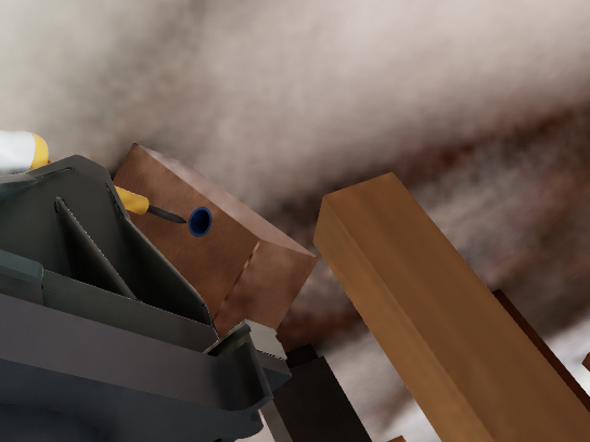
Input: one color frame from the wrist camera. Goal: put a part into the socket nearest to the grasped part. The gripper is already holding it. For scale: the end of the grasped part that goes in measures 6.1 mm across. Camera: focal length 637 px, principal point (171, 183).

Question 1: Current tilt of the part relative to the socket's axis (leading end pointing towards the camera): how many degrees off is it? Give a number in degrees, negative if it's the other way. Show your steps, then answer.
If it were straight, the part would be seen about 44° from end-on
It's seen about 47° from end-on
Its back end leans 47 - 44 = 3° farther from the camera, so its leading end points closer to the camera
Answer: +3
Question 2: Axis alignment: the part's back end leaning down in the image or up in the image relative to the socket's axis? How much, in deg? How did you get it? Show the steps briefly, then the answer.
Leading end at (185, 222)
50 mm back along its center line: (72, 179)
If it were straight, that would be at (74, 186)
The difference has a component of 6.4 px up in the image
At about 3.33 px/mm, that's 6.4 / 3.33 = 1.9 mm
Its back end leans asin(1.9 / 50) = 2° that way, so its leading end points down in the image
Answer: Up, 2 deg
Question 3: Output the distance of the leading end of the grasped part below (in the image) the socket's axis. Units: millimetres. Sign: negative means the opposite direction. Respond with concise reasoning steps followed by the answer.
Leading end at (185, 222), socket at (200, 221)
Gap along the axis ≈ 4.7 mm
Pushed straight in, it lands at (194, 225)
Its miss has a component of 5.0 px down in the image
Scale that way ≈ 2.8 px/mm
Offset = 5.0 / 2.8 = 1.8 mm
Answer: +1.8
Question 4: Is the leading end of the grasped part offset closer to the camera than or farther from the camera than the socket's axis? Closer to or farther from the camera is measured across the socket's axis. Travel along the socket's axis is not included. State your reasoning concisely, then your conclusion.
Leading end at (185, 222), socket at (200, 221)
Gap along the axis ≈ 4.7 mm
Pushed straight in, it lands at (194, 225)
Its miss has a component of 4.1 px farther from the camera
Scale that way ≈ 2.04 px/mm
Offset = 4.1 / 2.04 = 2.0 mm
Answer: Farther
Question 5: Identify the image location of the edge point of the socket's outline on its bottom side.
(196, 233)
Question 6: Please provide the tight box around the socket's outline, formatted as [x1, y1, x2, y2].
[190, 209, 209, 234]
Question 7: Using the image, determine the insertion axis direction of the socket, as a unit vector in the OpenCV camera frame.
[0.68, 0.26, 0.68]
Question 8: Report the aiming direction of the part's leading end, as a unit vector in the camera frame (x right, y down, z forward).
[0.70, 0.30, 0.65]
